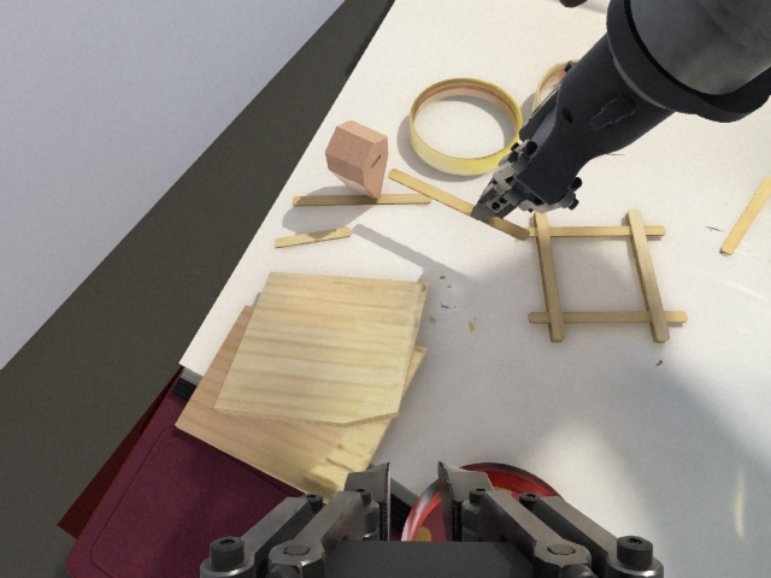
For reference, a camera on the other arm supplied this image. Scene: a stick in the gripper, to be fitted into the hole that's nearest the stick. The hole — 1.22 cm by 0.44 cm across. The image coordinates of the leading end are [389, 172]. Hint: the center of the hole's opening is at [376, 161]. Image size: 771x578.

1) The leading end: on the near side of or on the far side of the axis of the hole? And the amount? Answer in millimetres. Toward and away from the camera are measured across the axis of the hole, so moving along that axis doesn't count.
Hard to tell from this view: probably between 1.0 mm to the near side and 10.0 mm to the far side. A closer look or another angle would help.

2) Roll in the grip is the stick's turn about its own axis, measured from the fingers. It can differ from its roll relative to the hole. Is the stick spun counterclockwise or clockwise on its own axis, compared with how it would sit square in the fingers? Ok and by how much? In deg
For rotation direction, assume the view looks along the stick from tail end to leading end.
Hard to tell from this view: somewhere between 8 degrees clockwise and 36 degrees counterclockwise. I'd look again from closer, or from another side.

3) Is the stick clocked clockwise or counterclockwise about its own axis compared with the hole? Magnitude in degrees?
Hard to tell from this view: probably between 34 degrees clockwise and 10 degrees counterclockwise. A closer look or another angle would help.
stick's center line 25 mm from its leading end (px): [418, 185]
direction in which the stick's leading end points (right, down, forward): [-0.85, -0.45, 0.27]
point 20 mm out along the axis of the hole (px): [399, 172]
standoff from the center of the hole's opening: 11.5 mm
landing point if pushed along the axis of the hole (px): [376, 166]
